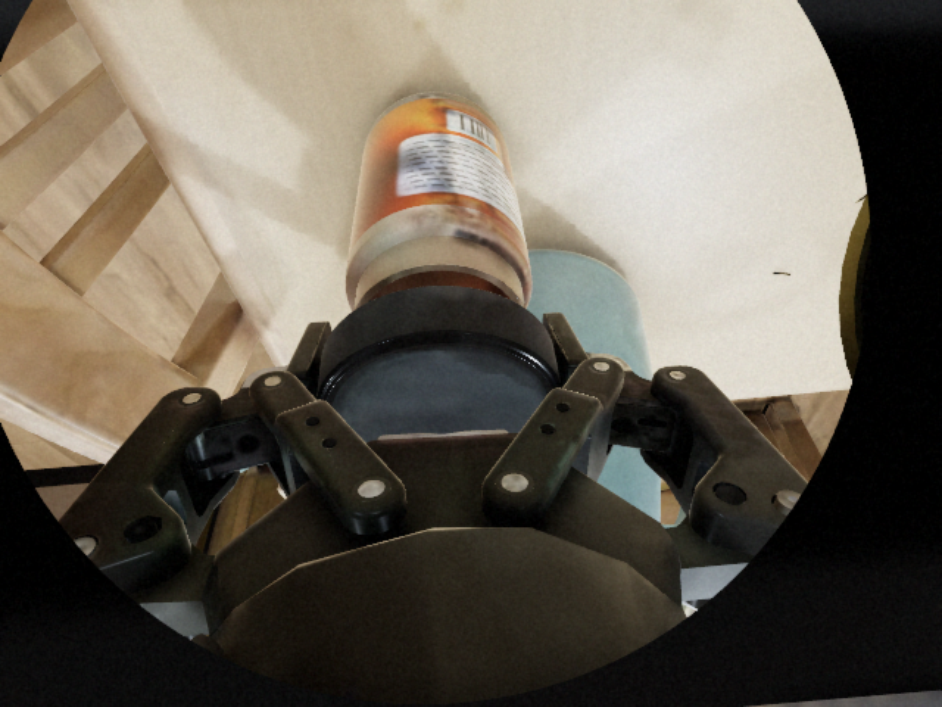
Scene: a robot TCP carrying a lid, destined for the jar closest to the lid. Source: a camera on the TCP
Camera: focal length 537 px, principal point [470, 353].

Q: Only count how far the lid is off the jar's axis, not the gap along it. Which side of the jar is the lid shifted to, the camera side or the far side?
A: The camera side, 15.0 mm.
